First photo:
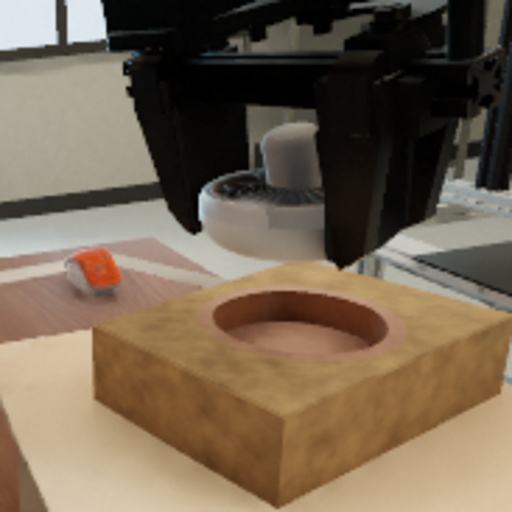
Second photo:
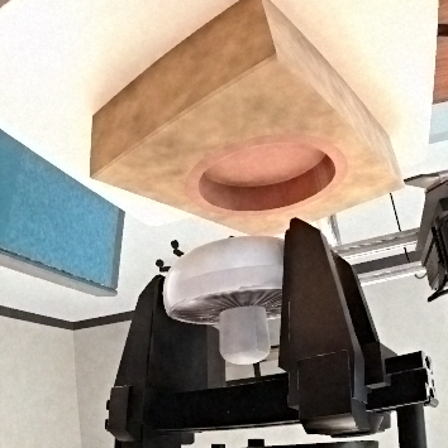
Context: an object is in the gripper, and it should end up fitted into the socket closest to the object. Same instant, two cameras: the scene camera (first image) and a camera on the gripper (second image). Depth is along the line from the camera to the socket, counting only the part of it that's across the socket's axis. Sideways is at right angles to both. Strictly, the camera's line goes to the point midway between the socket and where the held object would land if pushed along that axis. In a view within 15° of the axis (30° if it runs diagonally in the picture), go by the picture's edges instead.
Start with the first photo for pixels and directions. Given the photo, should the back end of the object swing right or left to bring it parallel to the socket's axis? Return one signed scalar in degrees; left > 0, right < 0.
-1
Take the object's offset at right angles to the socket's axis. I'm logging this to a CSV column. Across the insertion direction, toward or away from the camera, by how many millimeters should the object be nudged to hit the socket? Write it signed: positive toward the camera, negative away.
-14.9
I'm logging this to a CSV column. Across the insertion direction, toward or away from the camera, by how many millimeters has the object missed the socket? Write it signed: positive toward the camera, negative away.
14.9
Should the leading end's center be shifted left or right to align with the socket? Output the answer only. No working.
Right
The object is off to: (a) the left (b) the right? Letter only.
a
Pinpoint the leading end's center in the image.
(289,245)
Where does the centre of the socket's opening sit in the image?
(297,319)
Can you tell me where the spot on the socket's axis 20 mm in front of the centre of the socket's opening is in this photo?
(302,256)
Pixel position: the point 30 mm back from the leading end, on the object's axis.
(296,134)
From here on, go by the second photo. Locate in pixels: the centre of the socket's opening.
(267,181)
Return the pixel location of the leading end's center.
(239,254)
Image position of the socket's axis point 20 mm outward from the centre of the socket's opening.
(277,234)
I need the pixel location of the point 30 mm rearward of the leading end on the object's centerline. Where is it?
(251,352)
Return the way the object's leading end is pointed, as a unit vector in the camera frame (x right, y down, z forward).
[-0.11, -0.94, 0.33]
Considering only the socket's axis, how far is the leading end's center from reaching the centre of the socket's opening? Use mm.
27.6 mm
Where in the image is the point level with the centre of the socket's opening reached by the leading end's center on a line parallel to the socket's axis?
(228,175)
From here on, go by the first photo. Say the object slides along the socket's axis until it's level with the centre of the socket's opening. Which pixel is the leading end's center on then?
(282,338)
